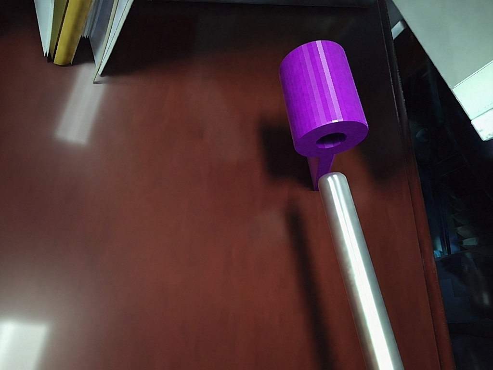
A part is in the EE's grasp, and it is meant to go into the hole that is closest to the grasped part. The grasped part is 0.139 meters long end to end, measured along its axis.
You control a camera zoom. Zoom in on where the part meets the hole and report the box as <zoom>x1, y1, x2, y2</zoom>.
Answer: <zoom>230, 100, 430, 300</zoom>
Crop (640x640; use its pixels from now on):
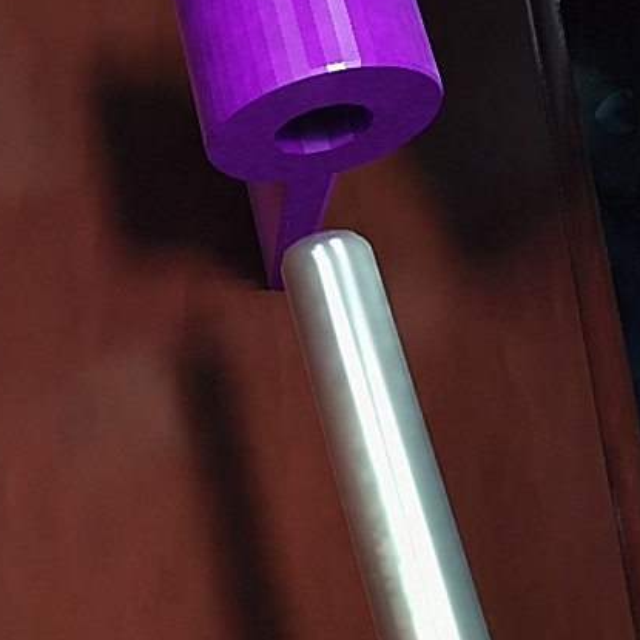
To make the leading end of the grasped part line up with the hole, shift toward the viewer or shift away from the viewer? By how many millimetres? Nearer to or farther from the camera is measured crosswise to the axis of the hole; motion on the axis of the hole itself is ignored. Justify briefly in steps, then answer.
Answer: Leading end at (319, 239), hole at (323, 129)
Gap along the axis ≈ 11.7 mm
Pushed straight in, it lands at (296, 146)
Its miss has a component of 8.8 px away from the viewer
Scale that way ≈ 3.77 px/mm
Offset = 8.8 / 3.77 = 2.3 mm
So: toward, 2.3 mm
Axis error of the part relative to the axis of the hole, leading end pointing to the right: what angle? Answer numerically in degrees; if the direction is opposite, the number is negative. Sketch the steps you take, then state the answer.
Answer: Leading end at (319, 239)
30 mm back along its center line: (396, 511)
If it were straight, that would be at (387, 514)
The difference has a component of 9.3 px to the right
At about 10.4 px/mm, that's 9.3 / 10.4 = 0.9 mm
Its rear end leans asin(0.9 / 30) = 2° that way, so its leading end points to the left
So: -2
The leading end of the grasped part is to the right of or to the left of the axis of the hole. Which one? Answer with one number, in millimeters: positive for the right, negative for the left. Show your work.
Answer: Leading end at (319, 239), hole at (323, 129)
Gap along the axis ≈ 11.7 mm
Pushed straight in, it lands at (296, 146)
Its miss has a component of 30.2 px to the left
Scale that way ≈ 9.19 px/mm
Offset = 30.2 / 9.19 = 3.3 mm
So: -3.3
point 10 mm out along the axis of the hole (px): (344, 211)
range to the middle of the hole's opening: 12.1 cm
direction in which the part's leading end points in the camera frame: [-0.16, -0.91, 0.38]
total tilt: 2 deg
